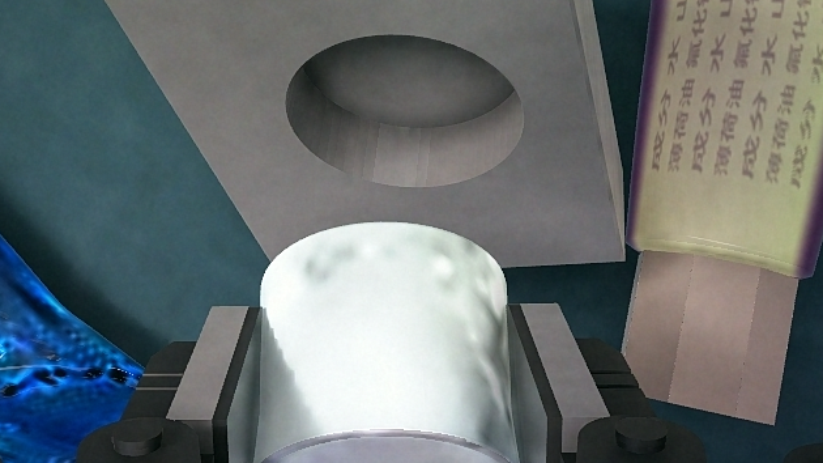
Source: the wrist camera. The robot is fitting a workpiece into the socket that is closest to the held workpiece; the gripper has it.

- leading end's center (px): (383, 290)
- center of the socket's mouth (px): (403, 117)
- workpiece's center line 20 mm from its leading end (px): (385, 420)
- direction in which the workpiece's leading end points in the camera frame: [0.02, -0.79, 0.61]
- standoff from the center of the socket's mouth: 0.027 m
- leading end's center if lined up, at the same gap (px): (385, 268)
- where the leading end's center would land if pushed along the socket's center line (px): (400, 141)

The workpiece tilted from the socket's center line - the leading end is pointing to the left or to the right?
left

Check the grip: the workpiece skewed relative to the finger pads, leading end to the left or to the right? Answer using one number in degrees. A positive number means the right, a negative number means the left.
0

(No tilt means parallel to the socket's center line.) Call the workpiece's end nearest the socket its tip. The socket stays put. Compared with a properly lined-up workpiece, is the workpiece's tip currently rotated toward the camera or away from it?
The tip is rotated 2° away from the camera.

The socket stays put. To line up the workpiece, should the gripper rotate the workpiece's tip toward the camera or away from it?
Rotate the tip 2° toward the camera.

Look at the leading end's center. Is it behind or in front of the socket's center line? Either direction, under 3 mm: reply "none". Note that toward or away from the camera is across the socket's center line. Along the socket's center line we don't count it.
behind

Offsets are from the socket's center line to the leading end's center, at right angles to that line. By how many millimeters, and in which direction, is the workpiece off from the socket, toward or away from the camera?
6 mm away from the camera
